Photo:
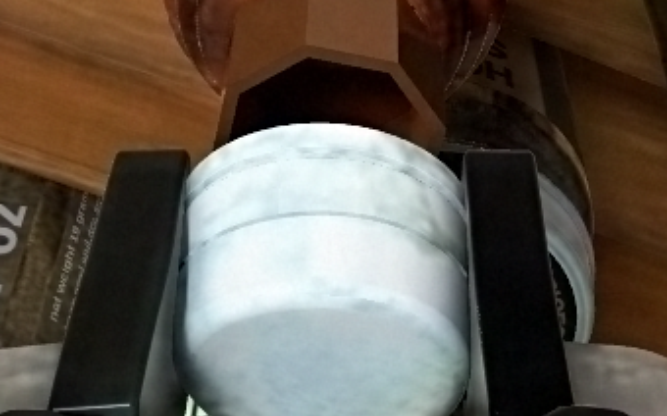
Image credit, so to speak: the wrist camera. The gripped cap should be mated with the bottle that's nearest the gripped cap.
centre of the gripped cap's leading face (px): (326,218)
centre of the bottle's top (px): (327,145)
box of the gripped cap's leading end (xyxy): [177, 116, 473, 307]
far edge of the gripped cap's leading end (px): (321,308)
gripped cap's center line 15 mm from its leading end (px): (322,343)
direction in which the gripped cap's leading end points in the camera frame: [-0.02, -0.69, 0.73]
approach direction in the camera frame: [-0.02, -0.51, 0.86]
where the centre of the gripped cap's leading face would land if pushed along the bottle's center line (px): (328,177)
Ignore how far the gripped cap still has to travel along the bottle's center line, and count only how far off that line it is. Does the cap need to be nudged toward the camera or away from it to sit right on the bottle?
Toward it
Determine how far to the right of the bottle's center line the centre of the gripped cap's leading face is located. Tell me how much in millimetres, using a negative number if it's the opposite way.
+0.2
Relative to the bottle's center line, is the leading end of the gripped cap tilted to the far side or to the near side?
near side
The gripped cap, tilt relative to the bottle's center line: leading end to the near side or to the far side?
near side
